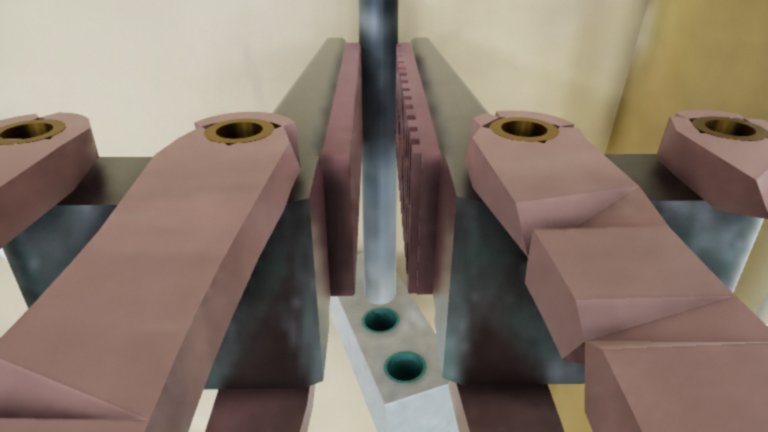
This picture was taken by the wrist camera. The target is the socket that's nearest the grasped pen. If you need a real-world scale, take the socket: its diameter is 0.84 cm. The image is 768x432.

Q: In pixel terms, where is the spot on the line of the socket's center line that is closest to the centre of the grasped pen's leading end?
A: (378, 289)
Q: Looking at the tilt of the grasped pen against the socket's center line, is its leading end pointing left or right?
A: left
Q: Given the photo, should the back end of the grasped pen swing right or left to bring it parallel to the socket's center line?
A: left
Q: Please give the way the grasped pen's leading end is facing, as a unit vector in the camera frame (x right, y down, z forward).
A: [0.00, 0.90, 0.43]
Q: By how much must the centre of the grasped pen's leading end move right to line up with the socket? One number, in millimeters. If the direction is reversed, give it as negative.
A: -0.3
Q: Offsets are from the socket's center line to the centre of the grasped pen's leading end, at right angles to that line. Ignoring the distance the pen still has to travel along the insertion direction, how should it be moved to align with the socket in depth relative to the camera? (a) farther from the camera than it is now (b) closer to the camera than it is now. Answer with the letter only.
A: a
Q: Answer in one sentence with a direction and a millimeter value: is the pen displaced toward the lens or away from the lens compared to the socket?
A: It is displaced 3.2 mm toward the lens.
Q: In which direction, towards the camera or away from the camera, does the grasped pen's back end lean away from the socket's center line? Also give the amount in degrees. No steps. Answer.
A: away, 4.5 deg
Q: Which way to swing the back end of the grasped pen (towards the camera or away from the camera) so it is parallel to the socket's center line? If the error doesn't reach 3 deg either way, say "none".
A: towards
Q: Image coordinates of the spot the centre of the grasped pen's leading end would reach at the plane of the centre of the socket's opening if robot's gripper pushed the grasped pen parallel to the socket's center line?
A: (382, 328)
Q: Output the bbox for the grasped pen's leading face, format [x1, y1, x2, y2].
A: [364, 288, 395, 306]
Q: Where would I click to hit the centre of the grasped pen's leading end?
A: (380, 297)
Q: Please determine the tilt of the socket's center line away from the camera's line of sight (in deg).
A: 48.7 deg
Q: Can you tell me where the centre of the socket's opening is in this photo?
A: (380, 319)
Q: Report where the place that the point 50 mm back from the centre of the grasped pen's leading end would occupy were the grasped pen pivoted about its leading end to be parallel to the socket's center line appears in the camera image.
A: (362, 99)
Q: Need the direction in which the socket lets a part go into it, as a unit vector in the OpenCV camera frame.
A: [0.06, 0.86, 0.50]
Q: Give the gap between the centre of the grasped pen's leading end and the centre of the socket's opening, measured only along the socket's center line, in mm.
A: 10.1 mm
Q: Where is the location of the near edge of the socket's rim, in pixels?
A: (381, 331)
